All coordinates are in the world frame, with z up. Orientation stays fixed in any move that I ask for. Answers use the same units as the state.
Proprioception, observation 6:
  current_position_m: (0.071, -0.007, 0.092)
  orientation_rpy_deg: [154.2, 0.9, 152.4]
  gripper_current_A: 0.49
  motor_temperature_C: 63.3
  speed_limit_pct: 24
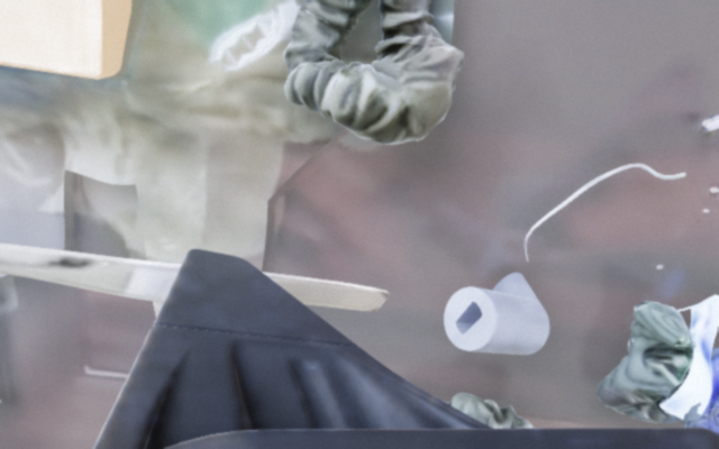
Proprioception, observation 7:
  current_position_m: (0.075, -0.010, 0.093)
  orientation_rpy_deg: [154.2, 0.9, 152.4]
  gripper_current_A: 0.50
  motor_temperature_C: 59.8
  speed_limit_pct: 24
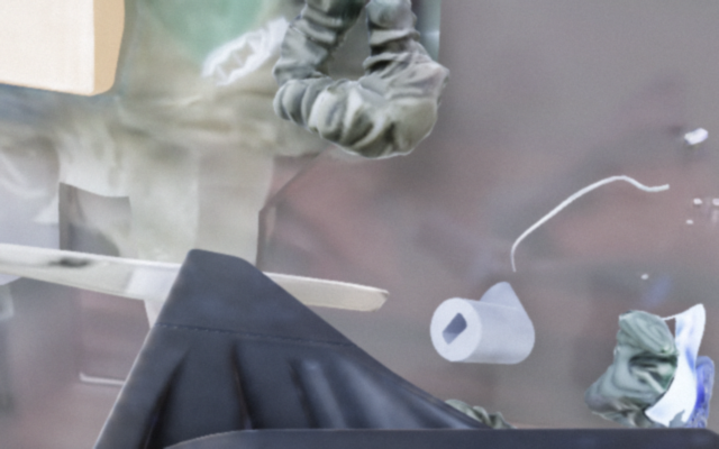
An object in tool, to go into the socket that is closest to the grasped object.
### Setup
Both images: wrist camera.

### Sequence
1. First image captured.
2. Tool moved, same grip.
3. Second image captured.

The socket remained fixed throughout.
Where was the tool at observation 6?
(0.071, -0.007, 0.092)
